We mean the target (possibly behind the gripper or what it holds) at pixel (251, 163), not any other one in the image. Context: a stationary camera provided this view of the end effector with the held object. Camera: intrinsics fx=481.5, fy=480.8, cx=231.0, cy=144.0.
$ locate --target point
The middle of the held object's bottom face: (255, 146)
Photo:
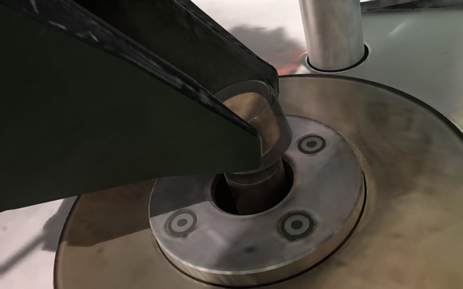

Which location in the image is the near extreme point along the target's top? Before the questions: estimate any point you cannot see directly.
(257, 183)
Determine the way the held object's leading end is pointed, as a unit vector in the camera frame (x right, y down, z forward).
[0.41, 0.71, 0.57]
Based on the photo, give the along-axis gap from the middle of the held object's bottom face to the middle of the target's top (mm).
4
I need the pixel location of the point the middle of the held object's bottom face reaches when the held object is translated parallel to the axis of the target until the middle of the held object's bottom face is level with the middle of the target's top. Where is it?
(258, 156)
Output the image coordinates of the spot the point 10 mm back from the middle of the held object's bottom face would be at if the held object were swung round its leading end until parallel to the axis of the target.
(248, 121)
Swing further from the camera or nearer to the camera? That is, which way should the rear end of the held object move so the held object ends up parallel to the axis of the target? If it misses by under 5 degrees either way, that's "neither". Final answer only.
neither
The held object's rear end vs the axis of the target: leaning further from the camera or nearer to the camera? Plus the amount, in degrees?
3 degrees further
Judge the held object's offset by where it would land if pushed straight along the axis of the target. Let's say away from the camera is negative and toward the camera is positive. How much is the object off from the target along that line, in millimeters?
-2 mm
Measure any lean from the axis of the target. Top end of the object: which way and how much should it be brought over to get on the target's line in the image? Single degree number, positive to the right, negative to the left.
9°
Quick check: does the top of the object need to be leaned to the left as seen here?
No.
